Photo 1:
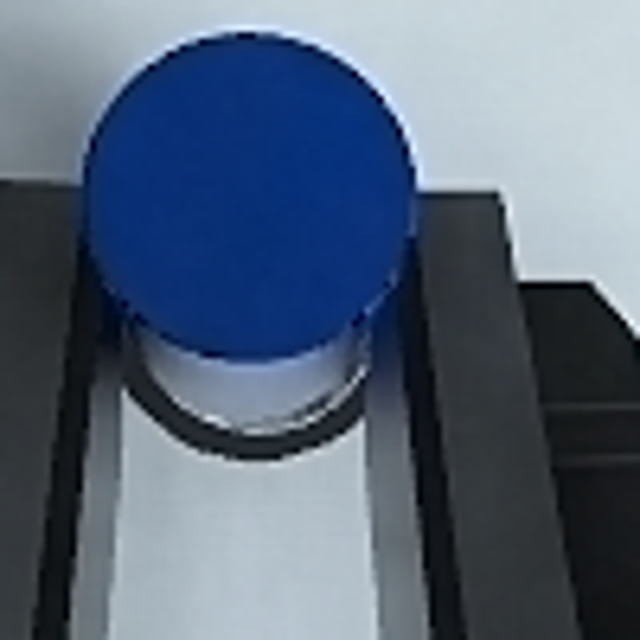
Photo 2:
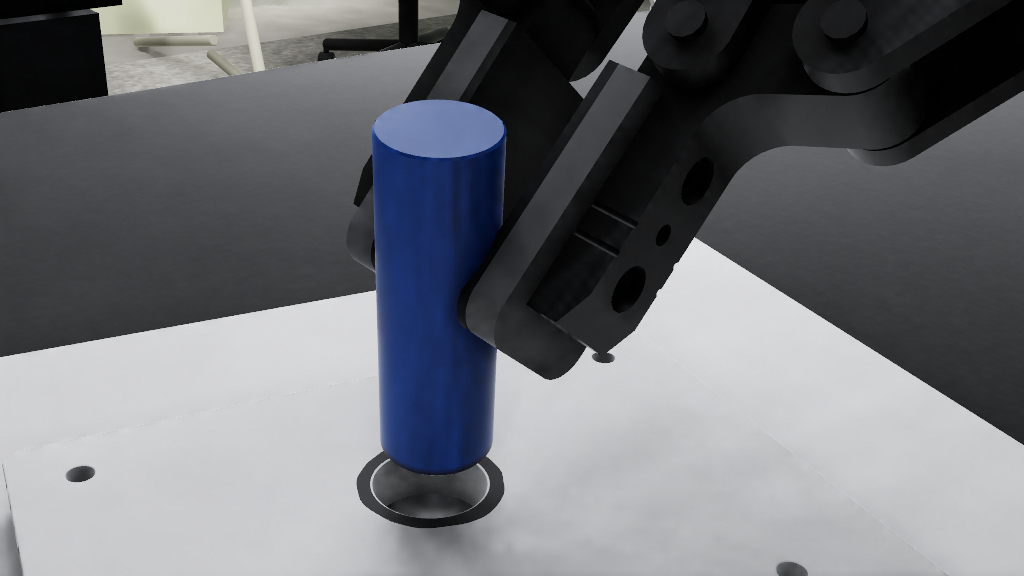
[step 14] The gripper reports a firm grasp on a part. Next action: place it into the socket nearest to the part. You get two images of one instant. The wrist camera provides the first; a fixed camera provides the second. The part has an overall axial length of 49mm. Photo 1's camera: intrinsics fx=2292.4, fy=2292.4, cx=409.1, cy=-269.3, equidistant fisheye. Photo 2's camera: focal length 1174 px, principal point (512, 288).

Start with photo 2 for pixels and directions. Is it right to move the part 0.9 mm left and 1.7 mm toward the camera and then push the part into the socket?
Not yet. That move goes the wrong way. Tilt the part's rear end 9° away from the camera, pivoting on its leading end. Move the part 0.9 mm left and 1.7 mm away from the camera. Then guide it straight in.
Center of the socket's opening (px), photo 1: (258, 313)
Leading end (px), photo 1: (246, 305)
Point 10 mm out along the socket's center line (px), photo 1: (275, 313)
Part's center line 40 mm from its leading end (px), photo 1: (248, 222)
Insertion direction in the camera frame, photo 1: [-0.18, 0.25, 0.95]
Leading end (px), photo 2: (436, 439)
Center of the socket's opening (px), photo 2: (430, 482)
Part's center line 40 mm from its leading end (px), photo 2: (438, 193)
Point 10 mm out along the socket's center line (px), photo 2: (430, 424)
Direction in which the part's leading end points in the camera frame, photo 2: [-0.04, 0.83, 0.56]
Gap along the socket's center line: 8.5 mm
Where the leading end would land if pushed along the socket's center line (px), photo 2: (436, 488)
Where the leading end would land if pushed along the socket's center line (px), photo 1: (232, 306)
